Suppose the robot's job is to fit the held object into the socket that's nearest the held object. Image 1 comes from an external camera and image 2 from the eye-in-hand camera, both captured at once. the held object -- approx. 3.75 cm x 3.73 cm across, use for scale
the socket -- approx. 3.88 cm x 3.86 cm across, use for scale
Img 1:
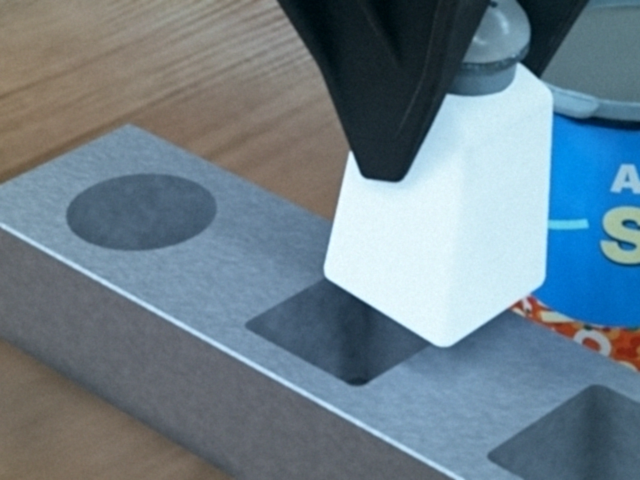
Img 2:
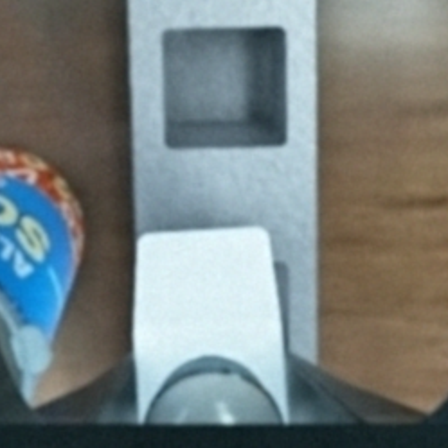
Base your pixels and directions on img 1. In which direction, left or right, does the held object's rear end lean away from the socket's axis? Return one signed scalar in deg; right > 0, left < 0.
6

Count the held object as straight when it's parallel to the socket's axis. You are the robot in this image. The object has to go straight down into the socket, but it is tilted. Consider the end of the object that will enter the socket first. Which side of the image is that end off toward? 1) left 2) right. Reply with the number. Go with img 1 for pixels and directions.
1

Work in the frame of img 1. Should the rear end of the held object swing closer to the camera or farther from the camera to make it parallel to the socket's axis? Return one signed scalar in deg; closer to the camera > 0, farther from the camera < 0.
-5

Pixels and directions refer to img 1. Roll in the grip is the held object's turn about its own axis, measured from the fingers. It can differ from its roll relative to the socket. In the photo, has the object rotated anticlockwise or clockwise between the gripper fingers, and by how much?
It has rotated 3° anticlockwise between the fingers.

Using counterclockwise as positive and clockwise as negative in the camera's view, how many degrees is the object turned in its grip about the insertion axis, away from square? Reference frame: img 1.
+3°

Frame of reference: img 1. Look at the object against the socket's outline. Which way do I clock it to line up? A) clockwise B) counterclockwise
A

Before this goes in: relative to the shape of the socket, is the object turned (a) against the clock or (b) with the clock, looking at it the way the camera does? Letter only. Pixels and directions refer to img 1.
a

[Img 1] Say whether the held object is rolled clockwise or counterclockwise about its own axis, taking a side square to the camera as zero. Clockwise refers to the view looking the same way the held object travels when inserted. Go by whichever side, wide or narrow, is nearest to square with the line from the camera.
Clockwise

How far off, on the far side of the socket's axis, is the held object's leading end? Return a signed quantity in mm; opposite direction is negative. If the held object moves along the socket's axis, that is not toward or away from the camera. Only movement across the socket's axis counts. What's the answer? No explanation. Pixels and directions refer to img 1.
-7

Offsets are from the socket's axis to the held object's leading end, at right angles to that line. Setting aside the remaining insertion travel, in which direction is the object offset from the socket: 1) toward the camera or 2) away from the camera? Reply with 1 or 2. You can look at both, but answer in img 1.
1
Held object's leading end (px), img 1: (434, 280)
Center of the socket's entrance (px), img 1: (355, 322)
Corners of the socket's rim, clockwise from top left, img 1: (239, 325), (354, 260), (472, 319), (357, 389)
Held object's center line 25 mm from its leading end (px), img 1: (445, 191)
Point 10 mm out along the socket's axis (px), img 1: (355, 286)
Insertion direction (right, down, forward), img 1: [0.03, 0.85, 0.52]
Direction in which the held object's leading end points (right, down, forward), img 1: [-0.07, 0.80, 0.59]
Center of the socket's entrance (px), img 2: (228, 319)
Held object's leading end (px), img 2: (206, 293)
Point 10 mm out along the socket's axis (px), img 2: (231, 338)
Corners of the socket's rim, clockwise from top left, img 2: (167, 263), (288, 261), (289, 374), (170, 375)
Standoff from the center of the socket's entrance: 16 mm
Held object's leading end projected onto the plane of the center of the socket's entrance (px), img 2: (204, 265)
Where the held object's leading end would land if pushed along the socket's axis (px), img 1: (434, 338)

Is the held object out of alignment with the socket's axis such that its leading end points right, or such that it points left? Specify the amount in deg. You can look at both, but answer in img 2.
0°

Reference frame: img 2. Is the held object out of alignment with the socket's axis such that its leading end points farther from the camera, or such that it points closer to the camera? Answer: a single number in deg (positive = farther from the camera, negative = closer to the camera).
8
